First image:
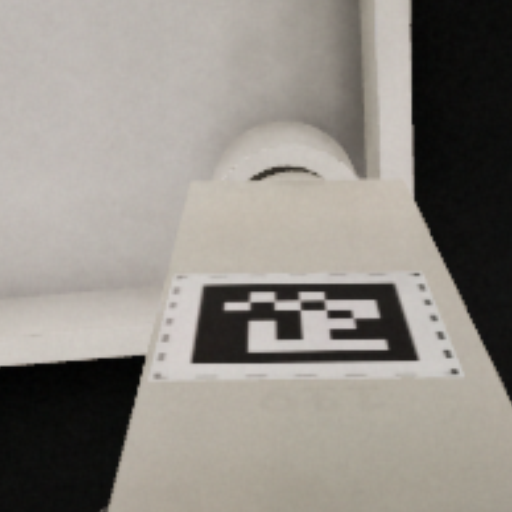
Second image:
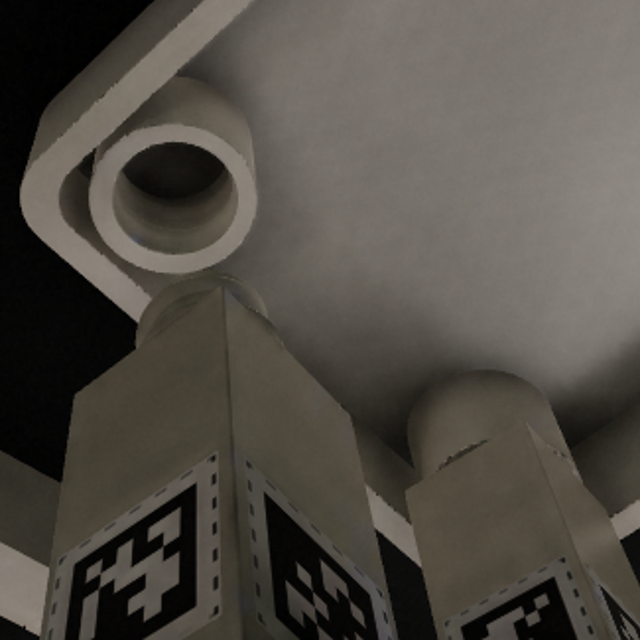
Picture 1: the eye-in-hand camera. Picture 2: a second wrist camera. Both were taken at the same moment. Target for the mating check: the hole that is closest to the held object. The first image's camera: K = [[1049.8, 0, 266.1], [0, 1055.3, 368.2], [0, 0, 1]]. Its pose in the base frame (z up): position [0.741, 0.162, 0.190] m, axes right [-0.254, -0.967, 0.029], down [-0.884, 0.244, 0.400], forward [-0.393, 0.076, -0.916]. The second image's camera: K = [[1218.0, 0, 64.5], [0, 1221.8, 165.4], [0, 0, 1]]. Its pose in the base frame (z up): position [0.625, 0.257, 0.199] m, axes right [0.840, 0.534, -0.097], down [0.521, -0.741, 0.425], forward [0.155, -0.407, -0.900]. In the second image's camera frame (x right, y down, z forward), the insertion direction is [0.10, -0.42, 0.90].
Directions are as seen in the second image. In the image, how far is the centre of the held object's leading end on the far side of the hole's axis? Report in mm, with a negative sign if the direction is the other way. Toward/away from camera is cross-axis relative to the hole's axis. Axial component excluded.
6

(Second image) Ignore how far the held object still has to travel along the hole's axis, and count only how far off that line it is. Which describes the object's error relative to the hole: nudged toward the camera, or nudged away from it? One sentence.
It's nudged away from the camera.

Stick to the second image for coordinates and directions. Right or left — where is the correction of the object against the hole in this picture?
Left

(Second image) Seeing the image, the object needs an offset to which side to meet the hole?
The left

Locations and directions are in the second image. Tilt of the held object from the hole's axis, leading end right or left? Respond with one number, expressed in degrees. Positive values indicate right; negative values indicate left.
-1

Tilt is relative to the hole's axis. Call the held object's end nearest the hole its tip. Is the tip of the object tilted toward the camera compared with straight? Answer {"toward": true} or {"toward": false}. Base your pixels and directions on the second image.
{"toward": false}

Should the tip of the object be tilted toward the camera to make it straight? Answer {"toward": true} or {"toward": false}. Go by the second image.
{"toward": true}

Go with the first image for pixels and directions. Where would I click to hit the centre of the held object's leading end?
(292, 229)

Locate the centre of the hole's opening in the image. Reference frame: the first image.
(287, 226)

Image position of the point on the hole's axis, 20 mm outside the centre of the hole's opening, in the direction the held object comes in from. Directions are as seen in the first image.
(292, 257)

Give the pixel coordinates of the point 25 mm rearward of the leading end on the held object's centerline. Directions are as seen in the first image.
(297, 280)

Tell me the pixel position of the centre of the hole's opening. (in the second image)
(174, 200)

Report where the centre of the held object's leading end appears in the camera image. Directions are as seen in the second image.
(208, 318)

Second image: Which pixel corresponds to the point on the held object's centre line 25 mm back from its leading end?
(211, 402)

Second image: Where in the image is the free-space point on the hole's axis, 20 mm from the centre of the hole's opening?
(172, 250)

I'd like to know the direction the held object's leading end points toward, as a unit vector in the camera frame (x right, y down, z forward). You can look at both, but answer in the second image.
[0.09, -0.40, 0.91]

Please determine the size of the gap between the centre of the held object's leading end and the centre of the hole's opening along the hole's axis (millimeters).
33

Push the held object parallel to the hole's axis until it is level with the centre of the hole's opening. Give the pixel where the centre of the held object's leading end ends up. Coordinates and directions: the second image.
(206, 229)

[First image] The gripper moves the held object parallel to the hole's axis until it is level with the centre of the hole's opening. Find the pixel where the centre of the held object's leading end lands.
(284, 182)

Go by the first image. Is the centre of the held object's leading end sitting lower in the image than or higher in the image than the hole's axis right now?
higher

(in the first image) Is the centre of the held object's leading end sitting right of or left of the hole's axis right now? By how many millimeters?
1 mm left

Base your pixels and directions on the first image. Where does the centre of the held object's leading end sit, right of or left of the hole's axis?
left

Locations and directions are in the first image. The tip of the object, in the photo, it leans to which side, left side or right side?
right

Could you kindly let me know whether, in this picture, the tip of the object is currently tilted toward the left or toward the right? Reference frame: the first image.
The tip is tilted toward the right.
